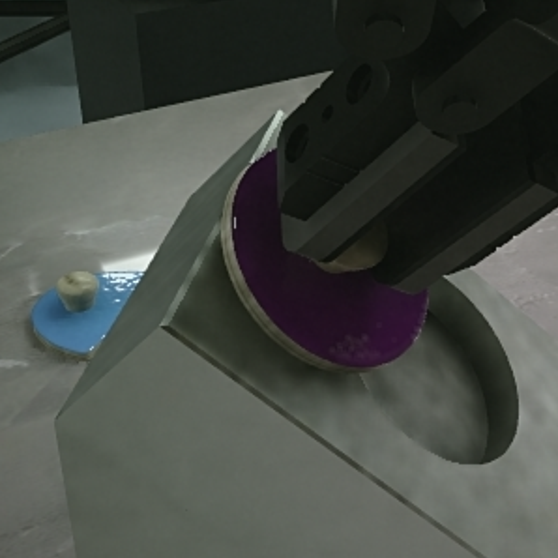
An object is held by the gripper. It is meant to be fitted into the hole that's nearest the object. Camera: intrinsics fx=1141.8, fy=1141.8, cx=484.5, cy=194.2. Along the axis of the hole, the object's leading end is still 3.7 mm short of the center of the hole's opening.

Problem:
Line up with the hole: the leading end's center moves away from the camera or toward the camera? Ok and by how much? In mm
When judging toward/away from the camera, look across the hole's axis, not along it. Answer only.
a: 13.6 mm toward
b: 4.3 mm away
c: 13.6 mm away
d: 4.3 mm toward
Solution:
c
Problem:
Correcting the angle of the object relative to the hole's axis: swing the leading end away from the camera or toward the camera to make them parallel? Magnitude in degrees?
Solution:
Toward, 7.6°
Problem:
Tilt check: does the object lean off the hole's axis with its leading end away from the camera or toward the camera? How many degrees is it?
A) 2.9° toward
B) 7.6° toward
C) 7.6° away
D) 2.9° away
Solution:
C
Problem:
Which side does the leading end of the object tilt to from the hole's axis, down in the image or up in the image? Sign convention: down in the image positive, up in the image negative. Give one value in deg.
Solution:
-5.3
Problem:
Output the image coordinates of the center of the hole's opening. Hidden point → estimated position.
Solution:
[435, 357]
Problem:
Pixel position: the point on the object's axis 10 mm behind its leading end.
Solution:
[360, 236]
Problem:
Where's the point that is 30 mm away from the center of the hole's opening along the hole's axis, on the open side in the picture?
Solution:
[550, 274]
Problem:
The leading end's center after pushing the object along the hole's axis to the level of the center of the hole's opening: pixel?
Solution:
[311, 270]
